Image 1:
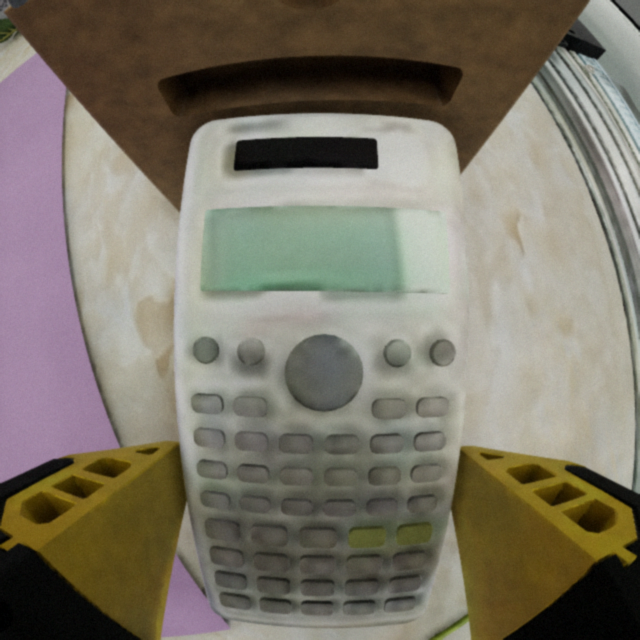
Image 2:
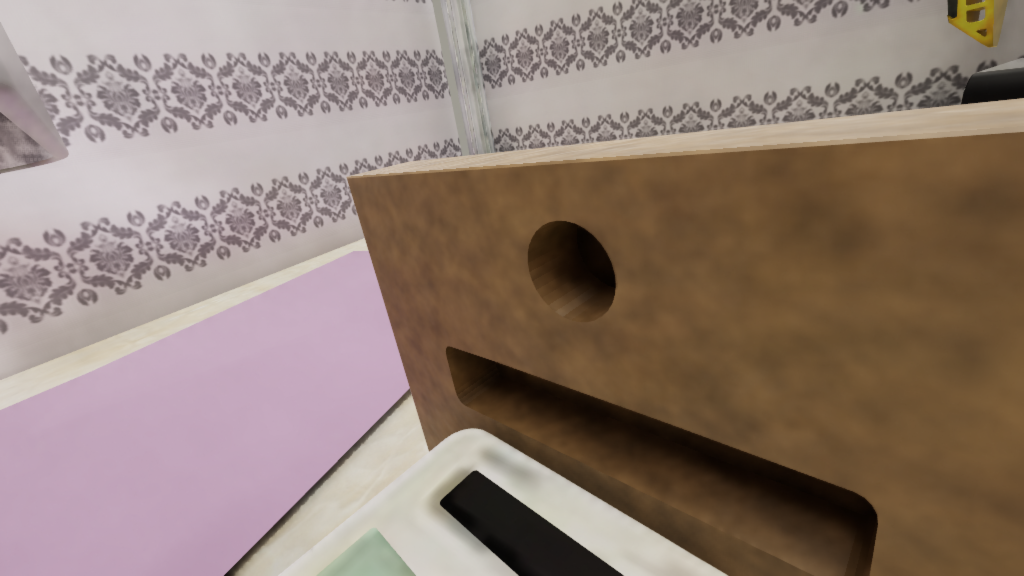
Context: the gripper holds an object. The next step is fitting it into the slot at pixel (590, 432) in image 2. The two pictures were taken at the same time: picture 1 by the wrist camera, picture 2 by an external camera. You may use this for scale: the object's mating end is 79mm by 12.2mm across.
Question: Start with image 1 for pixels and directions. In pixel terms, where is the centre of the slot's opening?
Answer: (311, 79)
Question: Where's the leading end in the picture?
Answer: (322, 121)
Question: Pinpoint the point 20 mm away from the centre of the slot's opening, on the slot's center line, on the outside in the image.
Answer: (314, 131)
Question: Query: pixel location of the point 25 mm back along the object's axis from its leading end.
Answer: (322, 193)
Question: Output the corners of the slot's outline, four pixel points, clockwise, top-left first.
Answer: (153, 80), (466, 68), (447, 107), (175, 118)
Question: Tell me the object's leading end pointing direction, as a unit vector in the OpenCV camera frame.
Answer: [0.01, -1.00, 0.00]
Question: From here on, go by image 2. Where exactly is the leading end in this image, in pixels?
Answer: (599, 511)
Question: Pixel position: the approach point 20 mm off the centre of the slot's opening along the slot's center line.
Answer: (519, 504)
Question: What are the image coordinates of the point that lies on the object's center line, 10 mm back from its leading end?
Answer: (566, 552)
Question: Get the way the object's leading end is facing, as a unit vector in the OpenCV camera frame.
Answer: [0.70, -0.46, 0.55]
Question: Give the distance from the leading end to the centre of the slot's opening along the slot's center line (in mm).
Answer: 4.0 mm
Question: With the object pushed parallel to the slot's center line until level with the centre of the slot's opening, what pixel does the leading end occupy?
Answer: (611, 497)
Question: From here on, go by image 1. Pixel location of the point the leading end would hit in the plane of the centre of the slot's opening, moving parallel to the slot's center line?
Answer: (322, 112)
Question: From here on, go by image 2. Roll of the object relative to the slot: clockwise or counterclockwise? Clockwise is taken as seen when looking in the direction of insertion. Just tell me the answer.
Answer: counterclockwise
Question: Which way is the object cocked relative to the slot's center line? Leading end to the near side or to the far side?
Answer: near side
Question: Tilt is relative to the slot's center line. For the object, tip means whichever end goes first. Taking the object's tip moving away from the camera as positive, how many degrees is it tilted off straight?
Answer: -7°
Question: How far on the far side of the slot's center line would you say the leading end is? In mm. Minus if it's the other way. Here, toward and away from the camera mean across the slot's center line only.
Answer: 10.3
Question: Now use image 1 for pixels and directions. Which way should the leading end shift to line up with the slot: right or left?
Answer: left
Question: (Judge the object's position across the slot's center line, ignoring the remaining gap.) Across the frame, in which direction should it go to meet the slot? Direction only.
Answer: left
